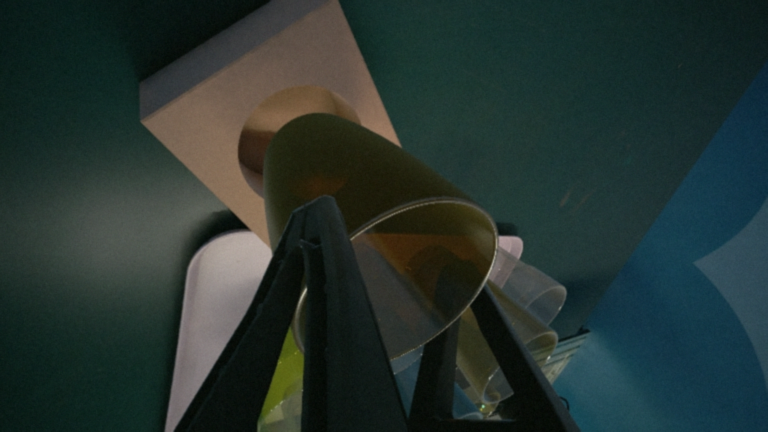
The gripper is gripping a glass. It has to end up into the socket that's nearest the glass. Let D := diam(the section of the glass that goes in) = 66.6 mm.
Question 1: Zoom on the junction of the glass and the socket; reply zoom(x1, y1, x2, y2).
zoom(160, 40, 490, 370)
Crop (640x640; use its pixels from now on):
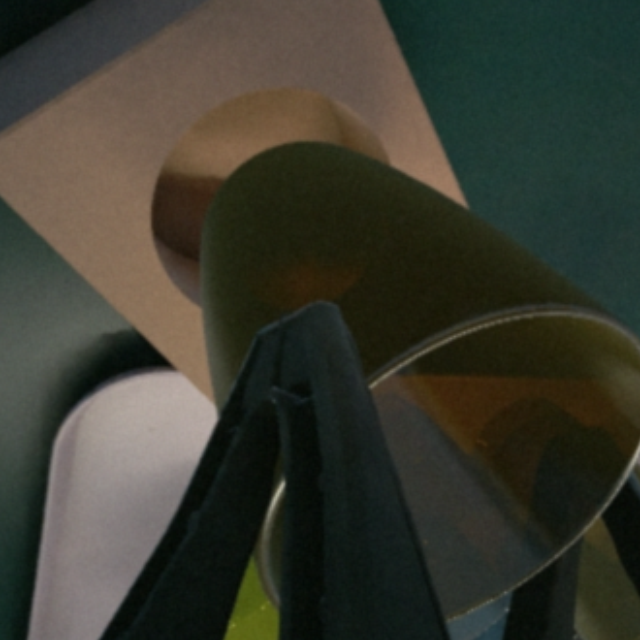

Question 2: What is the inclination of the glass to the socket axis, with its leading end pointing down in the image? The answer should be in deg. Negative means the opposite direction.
-3

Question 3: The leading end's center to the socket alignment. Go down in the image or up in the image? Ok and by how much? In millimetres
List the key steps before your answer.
Leading end at (300, 232), socket at (283, 216)
Gap along the axis ≈ 6.7 mm
Pushed straight in, it lands at (292, 223)
Its miss has a component of 8.3 px down in the image
Scale that way ≈ 3.37 px/mm
Offset = 8.3 / 3.37 = 2.5 mm
Final answer: Up, 2.5 mm

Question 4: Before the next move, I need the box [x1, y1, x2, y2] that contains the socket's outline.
[151, 87, 394, 324]

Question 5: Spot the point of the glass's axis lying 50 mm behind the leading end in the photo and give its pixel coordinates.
(370, 336)
